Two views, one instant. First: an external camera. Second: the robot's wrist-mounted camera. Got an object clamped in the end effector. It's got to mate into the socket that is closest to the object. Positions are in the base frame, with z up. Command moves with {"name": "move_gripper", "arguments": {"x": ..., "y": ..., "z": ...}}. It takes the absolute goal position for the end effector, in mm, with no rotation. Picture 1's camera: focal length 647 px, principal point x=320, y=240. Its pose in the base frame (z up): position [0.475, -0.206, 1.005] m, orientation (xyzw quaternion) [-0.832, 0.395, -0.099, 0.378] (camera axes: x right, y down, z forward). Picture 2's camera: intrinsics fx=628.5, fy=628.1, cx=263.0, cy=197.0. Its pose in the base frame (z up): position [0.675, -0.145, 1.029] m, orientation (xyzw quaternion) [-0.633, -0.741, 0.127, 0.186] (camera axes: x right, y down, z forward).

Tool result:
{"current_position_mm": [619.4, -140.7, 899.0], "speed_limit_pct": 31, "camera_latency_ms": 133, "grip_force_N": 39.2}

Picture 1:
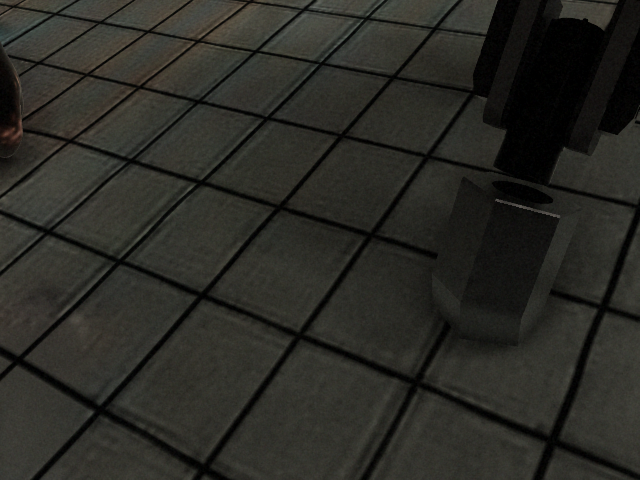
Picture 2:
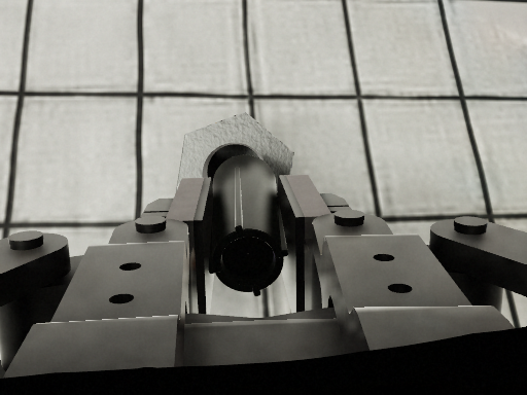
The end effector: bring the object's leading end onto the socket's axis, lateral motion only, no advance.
{"name": "move_gripper", "arguments": {"x": 617.8, "y": -143.5, "z": 899.9}}
